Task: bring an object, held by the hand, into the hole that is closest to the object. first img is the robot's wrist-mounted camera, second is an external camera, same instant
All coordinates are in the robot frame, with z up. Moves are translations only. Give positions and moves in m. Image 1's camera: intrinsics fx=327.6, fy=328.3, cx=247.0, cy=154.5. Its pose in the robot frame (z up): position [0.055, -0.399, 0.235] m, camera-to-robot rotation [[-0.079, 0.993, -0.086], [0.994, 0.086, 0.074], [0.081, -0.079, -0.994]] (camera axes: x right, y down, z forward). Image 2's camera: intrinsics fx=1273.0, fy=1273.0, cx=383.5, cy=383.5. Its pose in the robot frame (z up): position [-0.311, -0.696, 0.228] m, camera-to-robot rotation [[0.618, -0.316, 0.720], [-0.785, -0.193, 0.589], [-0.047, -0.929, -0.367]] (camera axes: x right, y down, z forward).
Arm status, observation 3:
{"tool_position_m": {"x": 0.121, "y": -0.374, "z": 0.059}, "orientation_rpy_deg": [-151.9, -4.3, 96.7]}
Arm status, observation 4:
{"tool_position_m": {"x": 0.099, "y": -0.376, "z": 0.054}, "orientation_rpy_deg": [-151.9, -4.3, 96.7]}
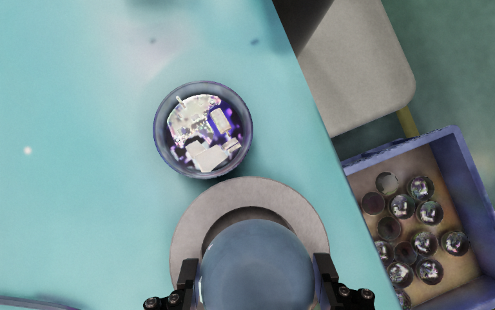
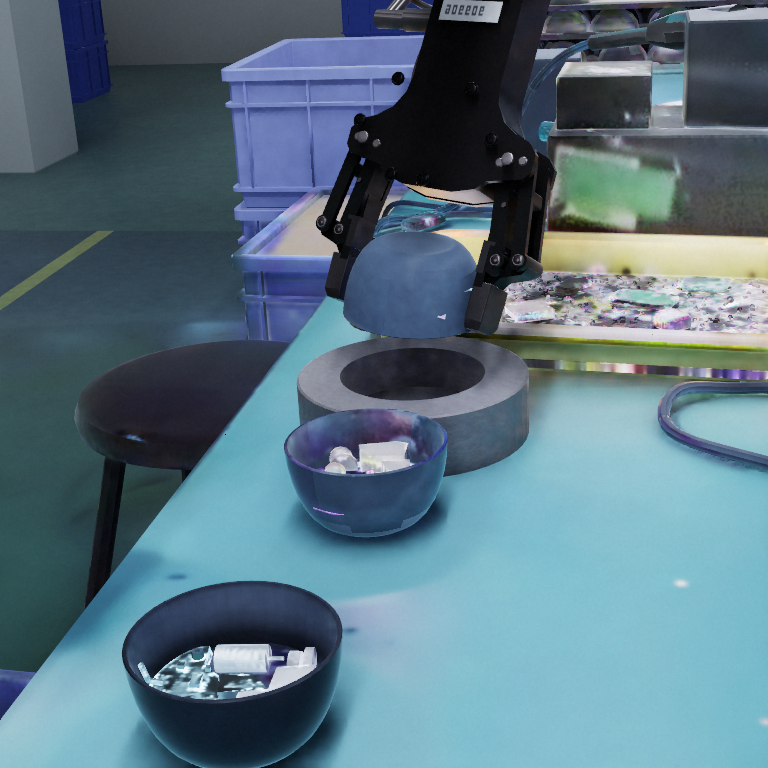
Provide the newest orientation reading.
[-151.9, -4.3, 96.7]

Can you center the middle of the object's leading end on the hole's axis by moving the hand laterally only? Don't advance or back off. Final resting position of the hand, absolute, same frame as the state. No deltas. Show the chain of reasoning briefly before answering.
Now at {"x": 0.099, "y": -0.376, "z": 0.054}
Move by {"x": -0.004, "y": -0.001, "z": 0.000}
x: 0.099 - 0.004 = 0.095
y: -0.376 - 0.001 = -0.377
z: 0.054 + 0.000 = 0.054
Answer: {"x": 0.095, "y": -0.377, "z": 0.054}

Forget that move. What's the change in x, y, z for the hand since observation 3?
{"x": -0.022, "y": -0.002, "z": -0.005}
